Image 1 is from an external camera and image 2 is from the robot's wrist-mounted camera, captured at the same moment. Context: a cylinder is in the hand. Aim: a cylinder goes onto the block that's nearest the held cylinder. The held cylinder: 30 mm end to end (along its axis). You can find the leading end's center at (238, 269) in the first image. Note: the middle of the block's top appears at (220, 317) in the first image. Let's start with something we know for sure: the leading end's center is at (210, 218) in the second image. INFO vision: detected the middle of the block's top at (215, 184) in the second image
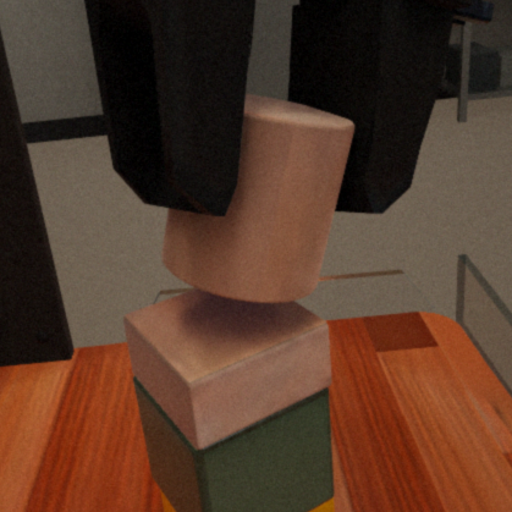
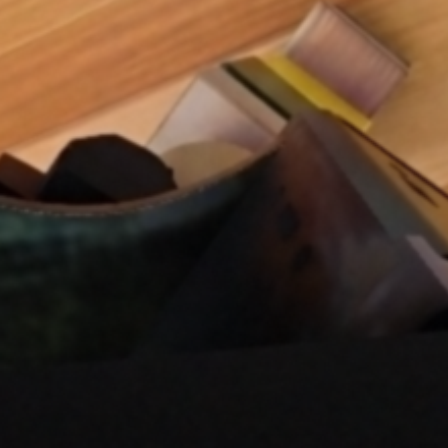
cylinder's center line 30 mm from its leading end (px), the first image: (270, 106)
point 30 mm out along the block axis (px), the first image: (203, 167)
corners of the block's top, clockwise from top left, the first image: (119, 313), (245, 268), (331, 321), (187, 383)
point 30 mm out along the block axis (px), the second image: (168, 219)
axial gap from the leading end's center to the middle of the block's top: 10.0 mm
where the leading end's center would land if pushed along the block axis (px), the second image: (223, 206)
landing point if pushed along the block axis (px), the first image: (243, 315)
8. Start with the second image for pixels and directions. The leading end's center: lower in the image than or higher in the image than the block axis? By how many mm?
lower, 4.1 mm
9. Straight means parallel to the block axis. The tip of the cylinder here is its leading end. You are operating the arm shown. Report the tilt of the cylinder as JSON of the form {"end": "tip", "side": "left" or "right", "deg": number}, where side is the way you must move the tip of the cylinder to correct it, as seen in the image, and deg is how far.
{"end": "tip", "side": "right", "deg": 10}
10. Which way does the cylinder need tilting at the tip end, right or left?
Right
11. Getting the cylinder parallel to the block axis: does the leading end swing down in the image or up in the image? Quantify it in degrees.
down, 13°
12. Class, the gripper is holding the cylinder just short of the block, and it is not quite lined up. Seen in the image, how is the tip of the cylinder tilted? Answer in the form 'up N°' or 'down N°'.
up 13°
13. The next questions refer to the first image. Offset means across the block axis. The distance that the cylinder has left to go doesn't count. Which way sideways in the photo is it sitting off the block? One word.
right
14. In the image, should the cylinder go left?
Yes
